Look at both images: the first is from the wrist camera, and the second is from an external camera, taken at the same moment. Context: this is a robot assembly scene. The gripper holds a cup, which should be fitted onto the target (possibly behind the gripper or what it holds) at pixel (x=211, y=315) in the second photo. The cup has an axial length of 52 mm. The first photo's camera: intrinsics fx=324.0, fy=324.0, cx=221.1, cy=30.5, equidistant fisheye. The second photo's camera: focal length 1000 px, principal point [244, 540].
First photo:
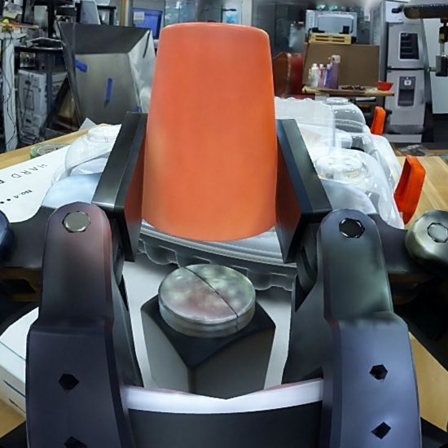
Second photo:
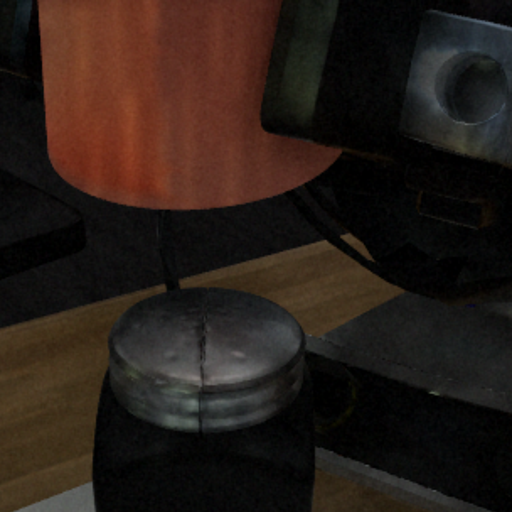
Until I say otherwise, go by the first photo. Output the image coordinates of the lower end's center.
[208, 211]
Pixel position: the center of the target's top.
[206, 286]
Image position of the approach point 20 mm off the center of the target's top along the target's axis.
[207, 239]
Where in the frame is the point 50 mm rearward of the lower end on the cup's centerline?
[213, 39]
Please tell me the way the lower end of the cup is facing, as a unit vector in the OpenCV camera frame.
[-0.03, 0.99, -0.14]
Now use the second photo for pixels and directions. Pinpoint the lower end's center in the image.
[198, 140]
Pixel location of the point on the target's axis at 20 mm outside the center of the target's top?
[214, 187]
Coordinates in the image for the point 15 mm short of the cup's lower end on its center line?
[191, 21]
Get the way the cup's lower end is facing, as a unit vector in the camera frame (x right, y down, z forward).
[0.03, 0.70, 0.71]
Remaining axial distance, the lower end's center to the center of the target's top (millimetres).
27.6 mm
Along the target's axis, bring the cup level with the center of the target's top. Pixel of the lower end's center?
[196, 324]
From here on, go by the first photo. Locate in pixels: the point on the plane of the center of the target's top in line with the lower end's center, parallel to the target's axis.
[207, 279]
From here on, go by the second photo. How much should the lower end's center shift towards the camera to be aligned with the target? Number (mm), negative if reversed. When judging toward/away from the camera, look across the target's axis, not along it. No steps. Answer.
-3.1
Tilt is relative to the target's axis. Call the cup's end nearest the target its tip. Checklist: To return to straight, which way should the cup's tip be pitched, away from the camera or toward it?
The tip should be pitched 5.1° toward the camera.
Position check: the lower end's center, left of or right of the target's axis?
Left
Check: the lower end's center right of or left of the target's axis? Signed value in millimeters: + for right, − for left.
-2.3
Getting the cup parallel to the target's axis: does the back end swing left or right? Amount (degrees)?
Right, 3.8 degrees
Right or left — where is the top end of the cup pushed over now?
It is pushed over to the left.
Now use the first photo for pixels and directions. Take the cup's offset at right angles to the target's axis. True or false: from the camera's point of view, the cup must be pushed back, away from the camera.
False
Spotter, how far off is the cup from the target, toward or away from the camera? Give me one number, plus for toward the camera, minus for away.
-3.9 mm
